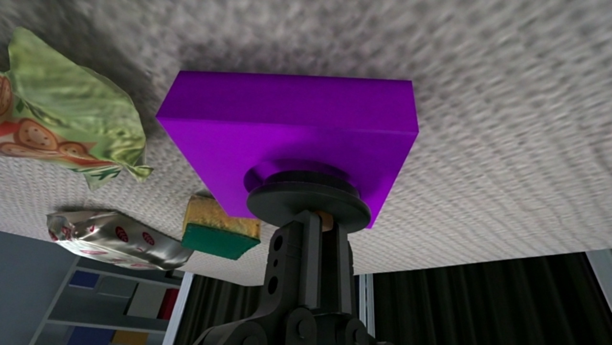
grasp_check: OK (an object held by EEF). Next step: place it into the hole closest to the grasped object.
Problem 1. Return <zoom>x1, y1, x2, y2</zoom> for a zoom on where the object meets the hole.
<zoom>190, 80, 430, 320</zoom>
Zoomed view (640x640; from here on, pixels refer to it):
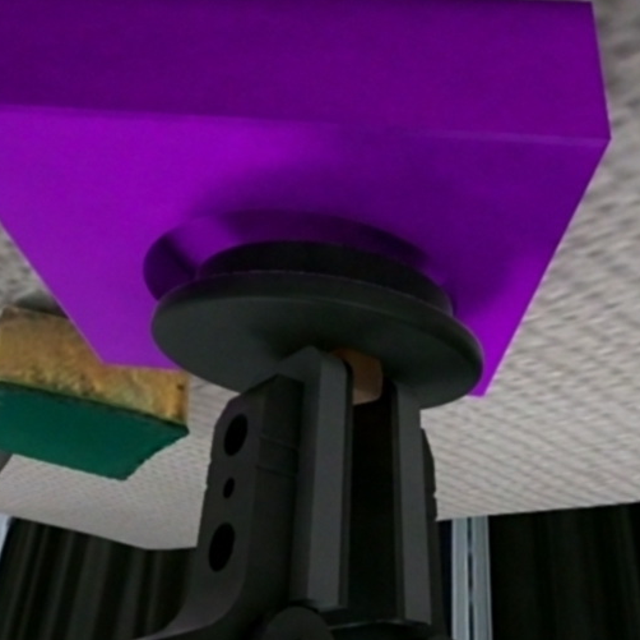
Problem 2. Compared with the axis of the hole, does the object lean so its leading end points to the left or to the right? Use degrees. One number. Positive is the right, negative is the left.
1
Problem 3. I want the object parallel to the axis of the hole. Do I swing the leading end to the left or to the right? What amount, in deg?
Left, 1°
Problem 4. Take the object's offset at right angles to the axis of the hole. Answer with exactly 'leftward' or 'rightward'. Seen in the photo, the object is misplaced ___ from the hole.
rightward
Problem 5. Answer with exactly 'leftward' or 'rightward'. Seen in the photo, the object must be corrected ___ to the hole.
leftward
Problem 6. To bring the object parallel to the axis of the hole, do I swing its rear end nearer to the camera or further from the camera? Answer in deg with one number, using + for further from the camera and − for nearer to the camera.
-3
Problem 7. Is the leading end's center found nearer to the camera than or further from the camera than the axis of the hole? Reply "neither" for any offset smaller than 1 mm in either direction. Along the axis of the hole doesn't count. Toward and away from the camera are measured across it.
Nearer
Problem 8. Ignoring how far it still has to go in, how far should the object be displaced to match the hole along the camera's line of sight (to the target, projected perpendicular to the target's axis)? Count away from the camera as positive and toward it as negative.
+8.0 mm
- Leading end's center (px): (322, 301)
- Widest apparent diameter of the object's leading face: 259 px
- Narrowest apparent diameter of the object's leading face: 105 px
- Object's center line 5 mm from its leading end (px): (318, 326)
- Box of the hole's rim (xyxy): [142, 209, 457, 360]
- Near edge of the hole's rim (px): (306, 211)
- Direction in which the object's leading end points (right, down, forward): [0.13, -0.88, 0.46]
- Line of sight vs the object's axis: 67°
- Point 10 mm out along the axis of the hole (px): (293, 344)
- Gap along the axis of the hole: 4.2 mm
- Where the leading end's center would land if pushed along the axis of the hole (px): (324, 282)
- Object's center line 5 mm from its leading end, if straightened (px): (319, 326)
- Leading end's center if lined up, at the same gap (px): (296, 317)
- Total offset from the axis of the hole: 9.2 mm
